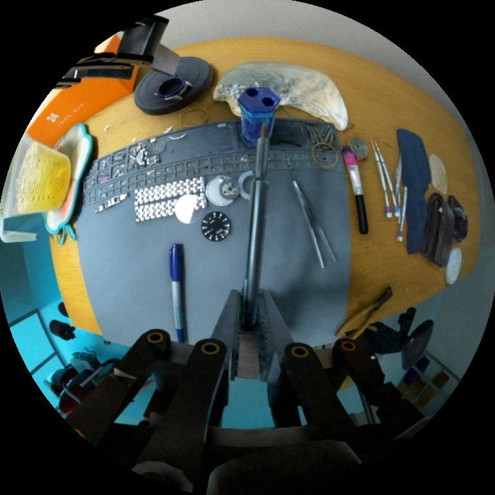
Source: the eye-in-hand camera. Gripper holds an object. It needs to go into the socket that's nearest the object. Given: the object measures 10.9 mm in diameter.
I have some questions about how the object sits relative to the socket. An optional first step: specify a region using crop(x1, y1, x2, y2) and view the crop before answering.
crop(210, 250, 310, 350)
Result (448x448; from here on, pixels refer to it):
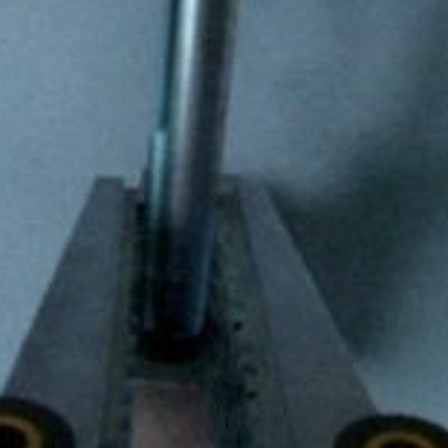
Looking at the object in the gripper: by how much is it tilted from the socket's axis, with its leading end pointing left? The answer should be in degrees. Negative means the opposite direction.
0
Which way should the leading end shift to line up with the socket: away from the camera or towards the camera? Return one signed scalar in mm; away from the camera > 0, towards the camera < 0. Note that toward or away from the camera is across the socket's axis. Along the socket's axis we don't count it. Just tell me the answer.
-1.7
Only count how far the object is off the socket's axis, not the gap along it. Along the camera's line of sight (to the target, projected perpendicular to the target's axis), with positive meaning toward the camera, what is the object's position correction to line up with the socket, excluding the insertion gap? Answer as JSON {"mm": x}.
{"mm": 1.7}
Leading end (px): (168, 320)
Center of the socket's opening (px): (167, 338)
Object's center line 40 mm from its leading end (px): (191, 86)
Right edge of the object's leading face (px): (202, 323)
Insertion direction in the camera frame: [-0.08, 0.99, 0.14]
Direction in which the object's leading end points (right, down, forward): [-0.08, 0.98, 0.18]
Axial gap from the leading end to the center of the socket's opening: 2.4 mm
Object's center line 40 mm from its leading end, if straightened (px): (189, 83)
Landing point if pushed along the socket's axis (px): (167, 333)
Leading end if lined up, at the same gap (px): (168, 326)
